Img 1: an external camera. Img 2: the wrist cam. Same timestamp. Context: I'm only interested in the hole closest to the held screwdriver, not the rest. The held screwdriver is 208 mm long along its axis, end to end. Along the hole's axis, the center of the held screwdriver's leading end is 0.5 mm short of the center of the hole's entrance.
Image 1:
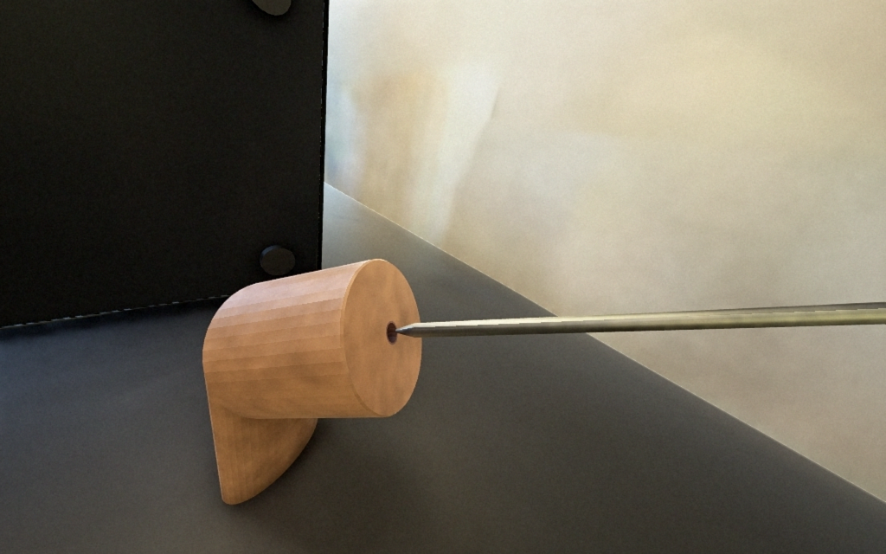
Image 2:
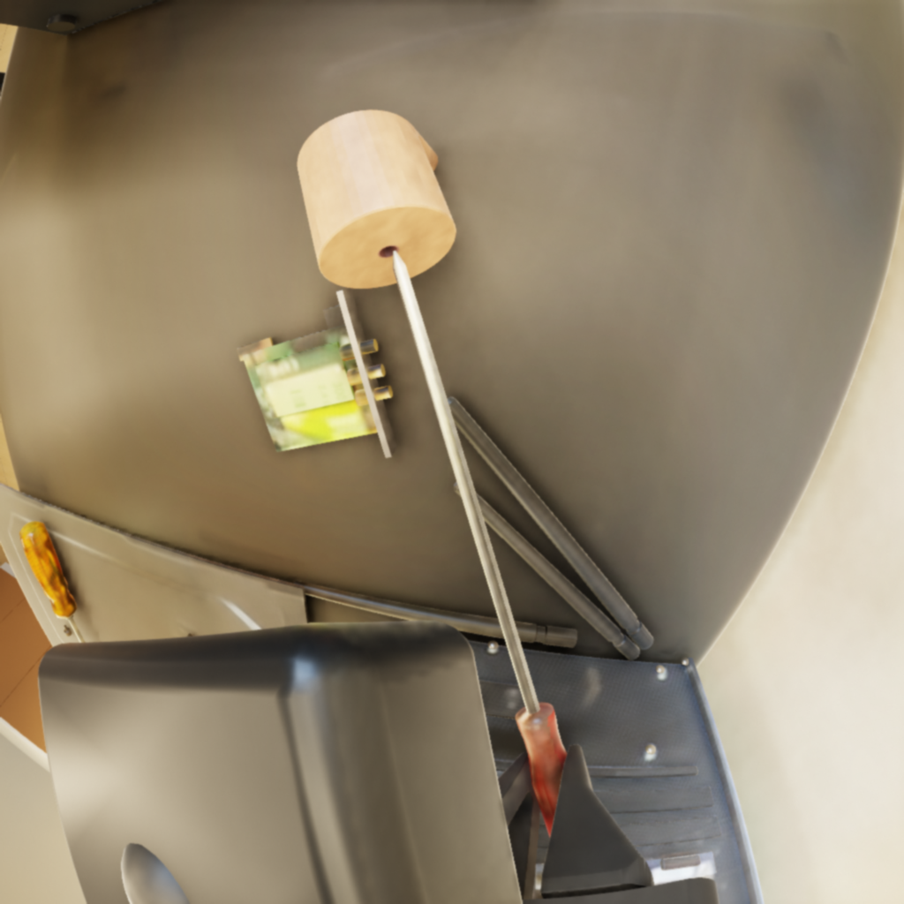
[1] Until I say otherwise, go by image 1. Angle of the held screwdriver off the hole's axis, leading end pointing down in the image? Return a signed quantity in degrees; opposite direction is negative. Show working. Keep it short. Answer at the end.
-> Leading end at x=396, y=331
50 mm back along its center line: x=584, y=324
If it were straight, that would be at x=582, y=309
The difference has a component of 14.5 px down in the image
At about 4.28 px/mm, that's 14.5 / 4.28 = 3.4 mm
Its rear end leans asin(3.4 / 50) = 4° that way, so its leading end points up in the image
Answer: -4
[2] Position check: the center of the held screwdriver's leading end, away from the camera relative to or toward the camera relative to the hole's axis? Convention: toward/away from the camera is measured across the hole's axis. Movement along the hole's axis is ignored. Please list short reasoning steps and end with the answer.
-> Image 1: leading end at x=396, y=331, hole at x=392, y=332
Image 2: leading end at x=394, y=251, hole at x=388, y=251
Let g be the gap along the axis, d the offset away from image 1's camera, and s the offset downward in image 1
s ≈ -0.3 mm
In image 1 it looks 1.3 mm out along the axis: 0.87 g + 0.49 d = 1.3
In image 2 it looks 1.7 mm across the axis (right is positive): 0.98 d - 0.2 s = 1.7
Solving: g = 0.6 mm, d = 1.7 mm
Answer: away
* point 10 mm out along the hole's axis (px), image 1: x=424, y=329
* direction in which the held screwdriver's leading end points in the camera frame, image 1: [-0.95, 0.09, 0.31]
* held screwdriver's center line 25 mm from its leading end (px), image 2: x=416, y=323
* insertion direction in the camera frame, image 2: [-0.30, -0.95, 0.12]
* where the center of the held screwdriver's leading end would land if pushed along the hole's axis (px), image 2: x=394, y=250
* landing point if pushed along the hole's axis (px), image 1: x=394, y=331
